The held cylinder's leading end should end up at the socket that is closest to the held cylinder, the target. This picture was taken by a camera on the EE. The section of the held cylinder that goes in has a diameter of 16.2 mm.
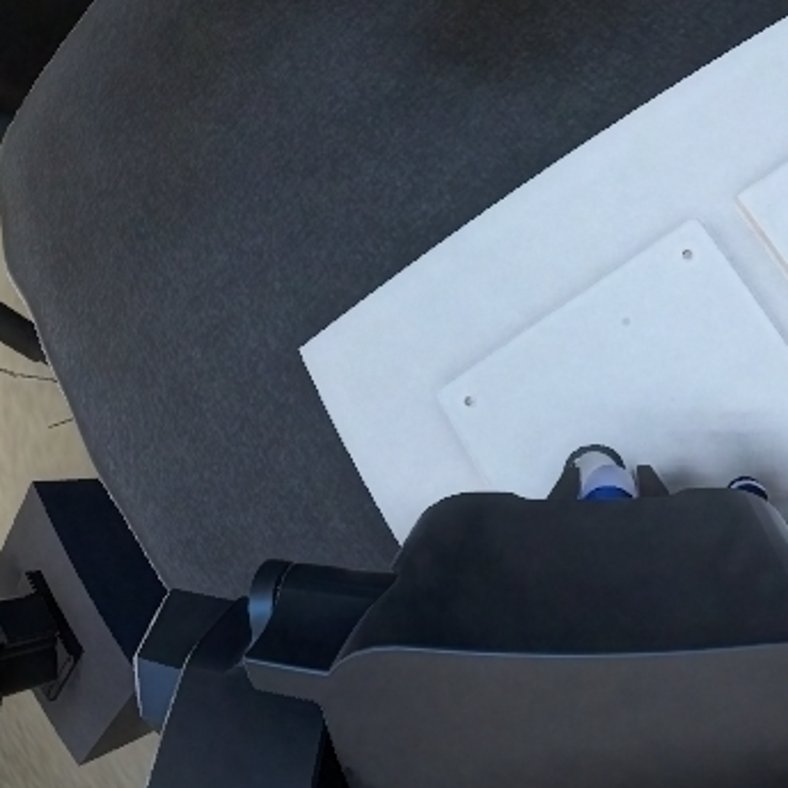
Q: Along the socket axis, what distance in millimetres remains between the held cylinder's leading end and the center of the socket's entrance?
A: Hard to tell when looking along the axis: about 1 to 23 mm. A look from the side would help.
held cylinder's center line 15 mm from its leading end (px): [609, 496]
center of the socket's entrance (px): [594, 477]
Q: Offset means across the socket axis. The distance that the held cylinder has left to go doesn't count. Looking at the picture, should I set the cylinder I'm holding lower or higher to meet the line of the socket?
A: higher
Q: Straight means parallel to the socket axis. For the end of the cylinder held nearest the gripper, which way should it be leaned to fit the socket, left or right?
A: left
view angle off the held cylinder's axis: 8°
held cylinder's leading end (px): [609, 488]
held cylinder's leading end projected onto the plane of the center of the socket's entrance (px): [611, 487]
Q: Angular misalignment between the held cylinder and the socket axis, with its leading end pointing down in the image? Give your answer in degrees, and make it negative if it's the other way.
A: 0
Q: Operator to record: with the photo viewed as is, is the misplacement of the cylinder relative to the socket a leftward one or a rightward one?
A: Rightward
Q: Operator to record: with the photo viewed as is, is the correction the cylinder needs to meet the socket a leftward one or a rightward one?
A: Leftward
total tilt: 8°
